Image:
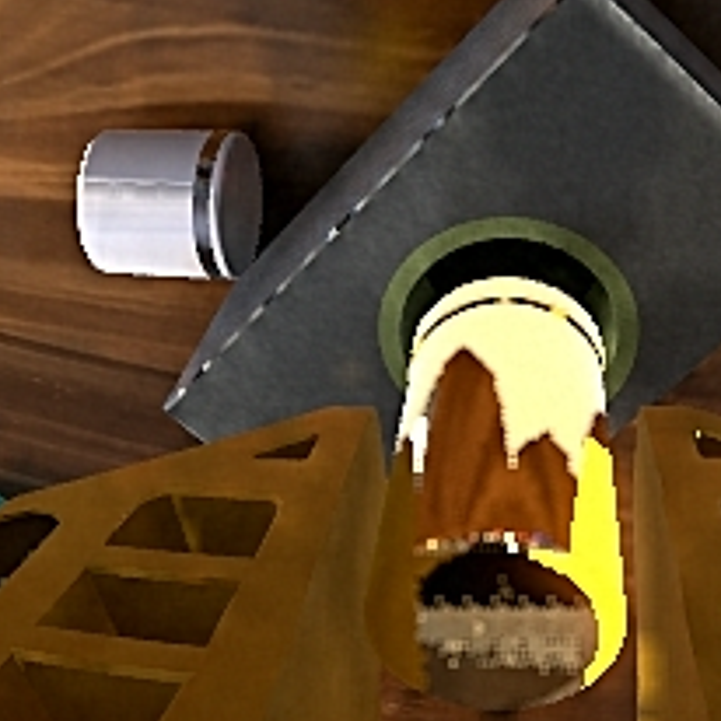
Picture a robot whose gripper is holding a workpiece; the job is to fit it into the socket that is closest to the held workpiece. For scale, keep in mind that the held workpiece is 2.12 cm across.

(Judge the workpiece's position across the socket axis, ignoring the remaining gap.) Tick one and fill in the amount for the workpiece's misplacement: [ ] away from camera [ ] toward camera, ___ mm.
Toward camera, 2.0 mm
